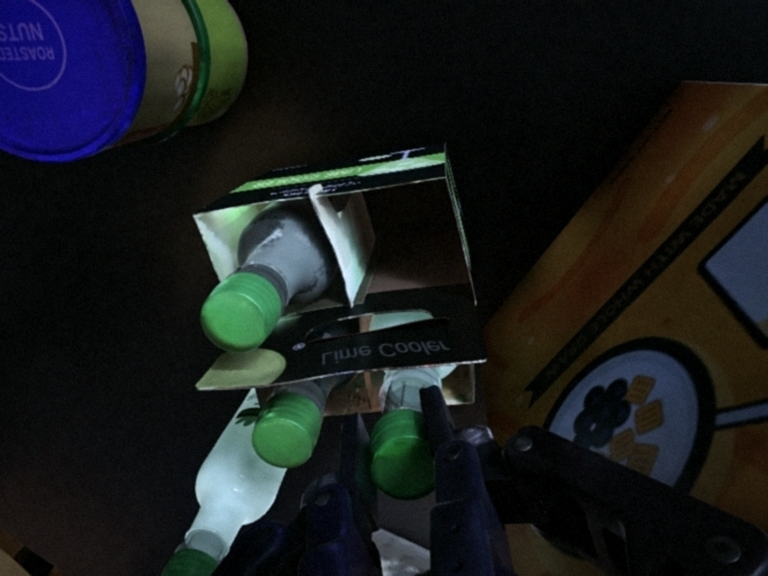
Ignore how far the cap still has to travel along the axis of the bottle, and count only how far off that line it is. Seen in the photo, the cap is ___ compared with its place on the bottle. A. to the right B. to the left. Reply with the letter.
B
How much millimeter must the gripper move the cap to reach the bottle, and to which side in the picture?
0.6 mm to the right
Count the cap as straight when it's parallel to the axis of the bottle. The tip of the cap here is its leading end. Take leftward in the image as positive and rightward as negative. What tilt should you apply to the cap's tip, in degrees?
-7°
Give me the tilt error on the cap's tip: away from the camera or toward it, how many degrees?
Away from the camera, 8°
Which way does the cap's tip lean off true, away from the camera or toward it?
Away
